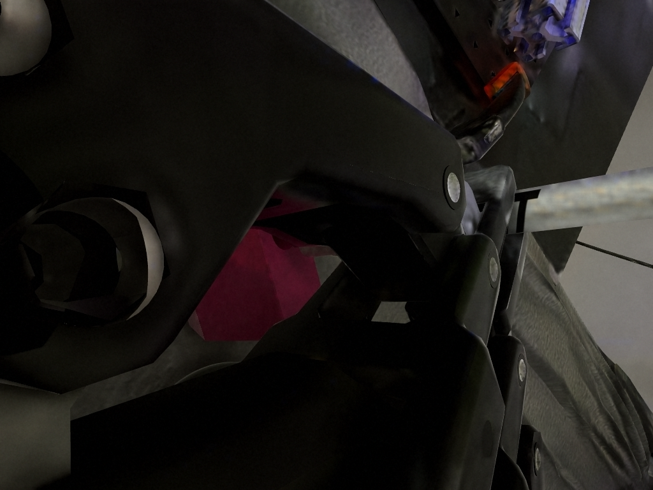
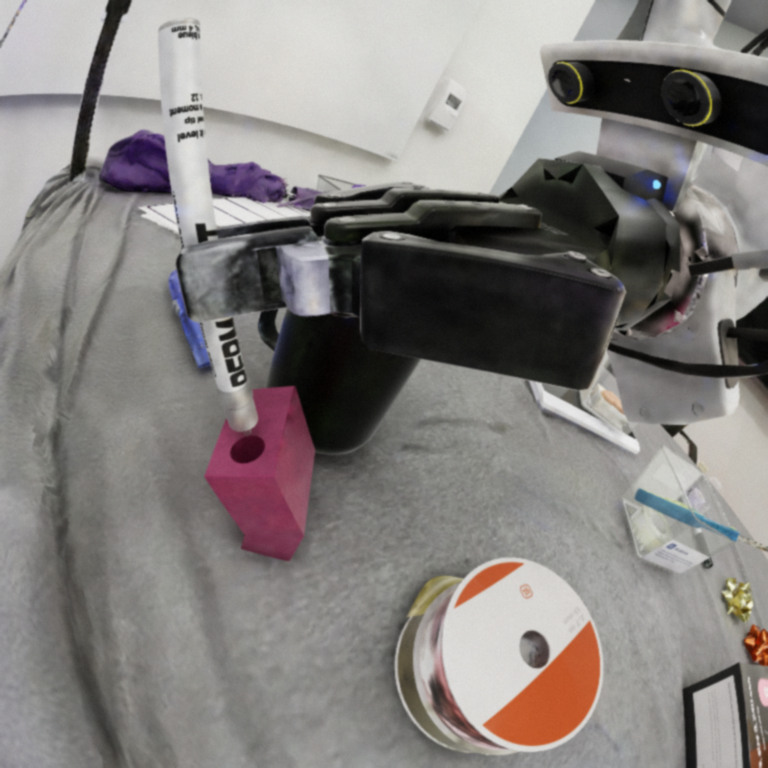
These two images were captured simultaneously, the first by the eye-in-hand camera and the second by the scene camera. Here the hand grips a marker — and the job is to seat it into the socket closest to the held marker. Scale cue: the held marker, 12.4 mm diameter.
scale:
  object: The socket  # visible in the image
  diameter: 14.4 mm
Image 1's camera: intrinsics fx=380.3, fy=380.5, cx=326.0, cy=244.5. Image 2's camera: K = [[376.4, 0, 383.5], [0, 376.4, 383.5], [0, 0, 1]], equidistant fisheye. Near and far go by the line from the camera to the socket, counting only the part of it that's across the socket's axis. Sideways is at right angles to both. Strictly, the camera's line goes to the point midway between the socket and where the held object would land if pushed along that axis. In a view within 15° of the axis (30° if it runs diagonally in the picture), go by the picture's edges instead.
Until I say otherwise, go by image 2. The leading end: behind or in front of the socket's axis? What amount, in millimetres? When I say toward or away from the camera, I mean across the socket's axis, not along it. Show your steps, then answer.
Image 2: leading end at (248, 435), socket at (247, 449)
Image 1: leading end at (292, 243), socket at (283, 230)
Let g be the gap along the axis, d the offset away from image 2's camera, and s the offset to the right in image 2
s ≈ 2.6 mm
In image 2 it looks 4.8 mm out along the axis: 0.74 g + 0.68 d - 0.01 s = 4.8
In image 1 it looks 5.2 mm across the axis (down is positive): 0.79 d + 0.62 s = 5.2
Solving: g = 2.3 mm, d = 4.5 mm
Answer: Behind, 4.5 mm
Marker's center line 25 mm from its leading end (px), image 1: (348, 235)
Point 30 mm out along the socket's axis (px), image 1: (354, 217)
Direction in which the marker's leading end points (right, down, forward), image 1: [-0.80, 0.10, 0.60]
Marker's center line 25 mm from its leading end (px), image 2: (232, 384)
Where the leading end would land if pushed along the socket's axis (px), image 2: (249, 439)
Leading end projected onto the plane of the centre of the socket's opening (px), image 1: (287, 244)
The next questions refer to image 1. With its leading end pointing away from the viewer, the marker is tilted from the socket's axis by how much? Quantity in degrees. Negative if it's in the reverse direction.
5
